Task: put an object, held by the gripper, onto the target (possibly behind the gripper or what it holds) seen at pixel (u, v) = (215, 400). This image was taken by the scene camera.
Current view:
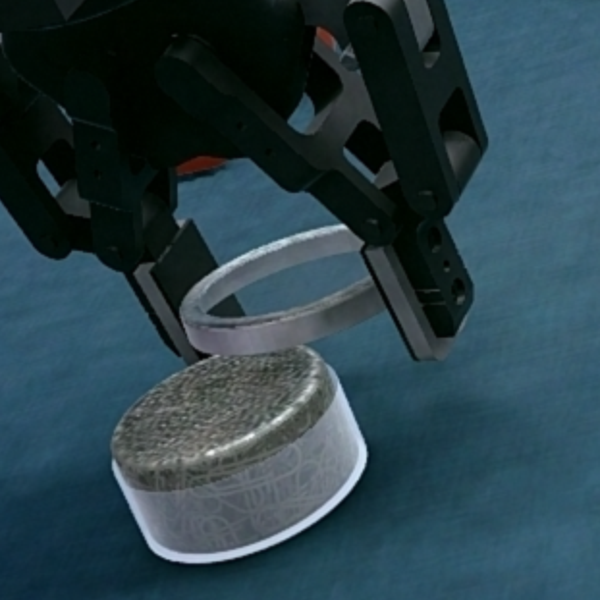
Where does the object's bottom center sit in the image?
[306, 299]

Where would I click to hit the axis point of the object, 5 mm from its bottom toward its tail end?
[300, 282]

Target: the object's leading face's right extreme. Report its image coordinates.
[422, 259]

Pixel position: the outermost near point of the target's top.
[232, 447]

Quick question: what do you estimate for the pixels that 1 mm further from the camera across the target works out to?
1.7

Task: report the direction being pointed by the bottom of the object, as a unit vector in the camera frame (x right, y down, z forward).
[0.27, 0.91, 0.32]

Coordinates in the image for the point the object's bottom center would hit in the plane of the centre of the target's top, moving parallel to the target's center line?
[315, 321]

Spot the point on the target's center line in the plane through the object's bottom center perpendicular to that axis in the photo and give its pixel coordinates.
[205, 378]

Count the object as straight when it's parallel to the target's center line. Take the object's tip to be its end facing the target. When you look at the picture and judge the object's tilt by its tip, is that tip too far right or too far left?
The tip is too far left.

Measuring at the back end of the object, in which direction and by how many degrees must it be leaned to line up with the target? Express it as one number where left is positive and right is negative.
+4°

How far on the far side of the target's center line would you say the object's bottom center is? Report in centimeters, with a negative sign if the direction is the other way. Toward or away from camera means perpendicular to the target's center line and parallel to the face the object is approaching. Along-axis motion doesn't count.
2.03

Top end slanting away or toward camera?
away

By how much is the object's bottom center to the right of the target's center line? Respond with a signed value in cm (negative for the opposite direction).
3.05

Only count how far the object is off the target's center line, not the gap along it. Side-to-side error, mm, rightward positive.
30.5 mm
